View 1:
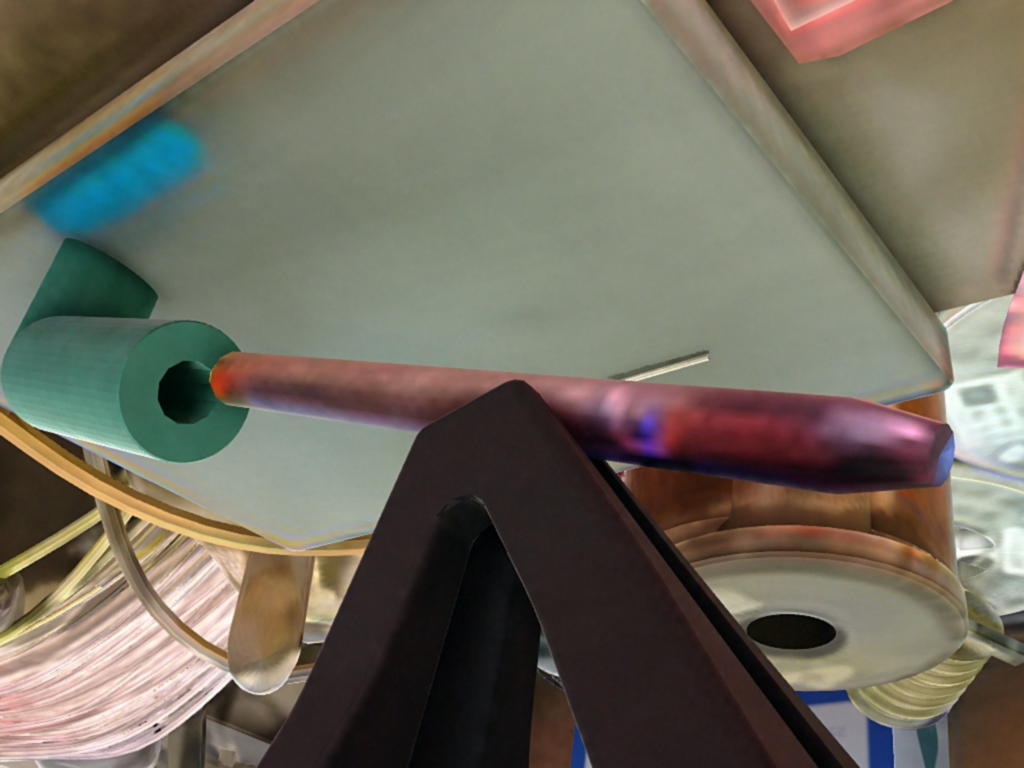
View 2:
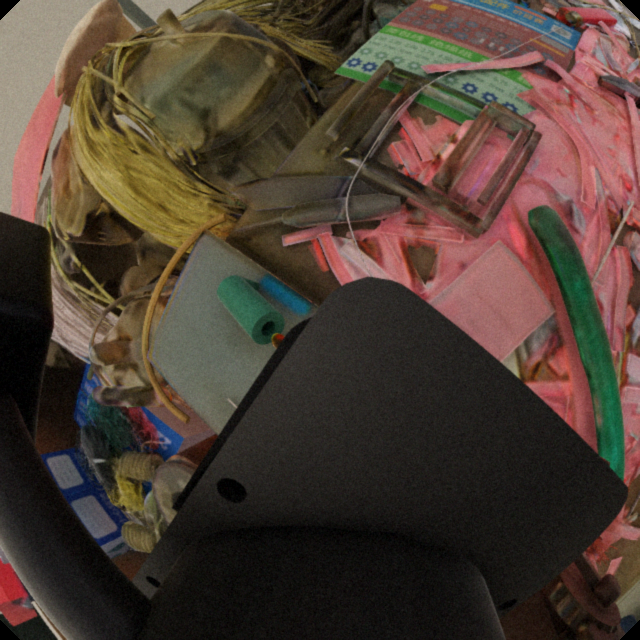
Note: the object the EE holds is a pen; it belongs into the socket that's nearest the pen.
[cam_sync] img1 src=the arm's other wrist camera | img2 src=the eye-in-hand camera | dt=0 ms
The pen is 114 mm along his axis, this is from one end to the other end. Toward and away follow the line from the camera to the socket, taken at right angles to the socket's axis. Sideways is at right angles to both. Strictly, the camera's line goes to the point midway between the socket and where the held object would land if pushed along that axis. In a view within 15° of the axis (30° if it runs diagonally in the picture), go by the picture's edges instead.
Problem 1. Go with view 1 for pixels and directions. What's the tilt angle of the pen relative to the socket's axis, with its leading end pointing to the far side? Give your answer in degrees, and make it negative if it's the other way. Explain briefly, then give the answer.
If it were straight, the pen would be seen about 28° from end-on
It's seen about 29° from end-on
Its rear end leans 29 - 28 = 1° to the far side, so its leading end points to the near side
Answer: -1
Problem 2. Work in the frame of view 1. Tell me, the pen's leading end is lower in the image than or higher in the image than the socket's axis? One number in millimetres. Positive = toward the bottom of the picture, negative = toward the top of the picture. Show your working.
Leading end at (224, 377), socket at (188, 392)
Gap along the axis ≈ 4.1 mm
Pushed straight in, it lands at (212, 376)
Its miss has a component of 19.2 px toward the top of the picture
Scale that way ≈ 6.28 px/mm
Offset = 19.2 / 6.28 = 3.1 mm
Answer: -3.1
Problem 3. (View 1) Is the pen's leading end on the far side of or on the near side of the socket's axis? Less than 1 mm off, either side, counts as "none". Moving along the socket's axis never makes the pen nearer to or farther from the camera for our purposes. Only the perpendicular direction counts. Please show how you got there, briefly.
View 1: leading end at (224, 377), socket at (188, 392)
View 2: leading end at (275, 337), socket at (268, 328)
Let g be the gap along the axis, d the offset away from view 1's camera, and s the offset downward in view 1
s ≈ -3.1 mm
In view 1 it looks 5.1 mm out along the axis: 0.45 g + 0.89 d + 0.02 s = 5.1
In view 2 it looks 6.2 mm out along the axis: 0.72 g + 0.48 d - 0.5 s = 6.2
Solving: g = 3.9 mm, d = 3.8 mm
Answer: far side
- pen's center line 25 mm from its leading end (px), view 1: (314, 387)
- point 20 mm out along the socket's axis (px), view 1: (252, 401)
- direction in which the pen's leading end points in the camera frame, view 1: [-0.70, -0.06, 0.71]
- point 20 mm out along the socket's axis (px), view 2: (287, 347)
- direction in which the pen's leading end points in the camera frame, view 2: [-0.61, -0.51, 0.60]
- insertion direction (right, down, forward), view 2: [-0.61, -0.50, 0.61]
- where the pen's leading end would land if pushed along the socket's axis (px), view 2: (271, 333)
